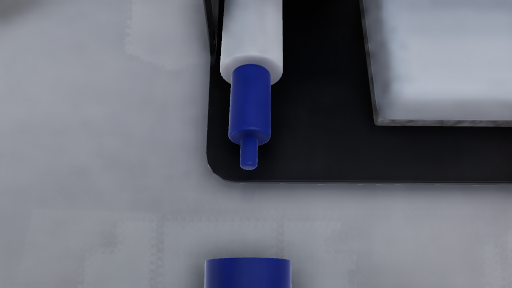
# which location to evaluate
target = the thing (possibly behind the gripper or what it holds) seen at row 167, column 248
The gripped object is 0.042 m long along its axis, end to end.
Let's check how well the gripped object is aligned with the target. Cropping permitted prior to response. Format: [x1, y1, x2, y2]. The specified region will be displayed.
[160, 108, 340, 288]
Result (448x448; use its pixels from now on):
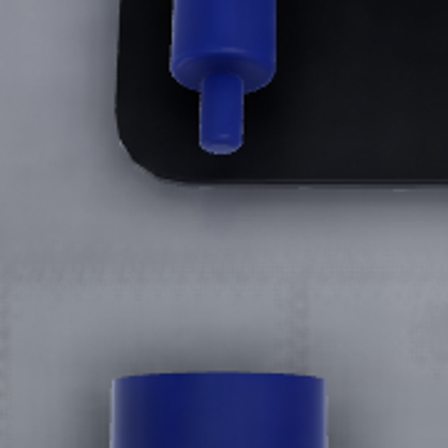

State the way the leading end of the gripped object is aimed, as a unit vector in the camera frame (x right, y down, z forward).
[0.00, -0.93, 0.36]

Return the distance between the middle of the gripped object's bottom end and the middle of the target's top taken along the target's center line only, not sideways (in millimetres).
23 mm

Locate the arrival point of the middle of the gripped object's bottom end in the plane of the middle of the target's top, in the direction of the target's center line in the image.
[222, 137]

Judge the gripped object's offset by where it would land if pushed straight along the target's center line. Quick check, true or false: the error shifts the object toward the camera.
True

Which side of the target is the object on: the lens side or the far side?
the lens side

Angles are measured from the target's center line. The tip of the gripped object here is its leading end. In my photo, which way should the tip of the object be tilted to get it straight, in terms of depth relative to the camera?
Away from the camera

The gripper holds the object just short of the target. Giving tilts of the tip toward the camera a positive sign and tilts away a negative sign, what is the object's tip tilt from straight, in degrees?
+2°

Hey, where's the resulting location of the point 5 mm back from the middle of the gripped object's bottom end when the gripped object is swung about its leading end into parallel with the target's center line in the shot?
[218, 441]

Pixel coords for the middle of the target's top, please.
[220, 149]

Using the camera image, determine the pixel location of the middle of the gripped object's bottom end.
[219, 381]

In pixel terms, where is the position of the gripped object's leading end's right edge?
[326, 381]

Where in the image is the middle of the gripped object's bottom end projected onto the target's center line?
[217, 386]
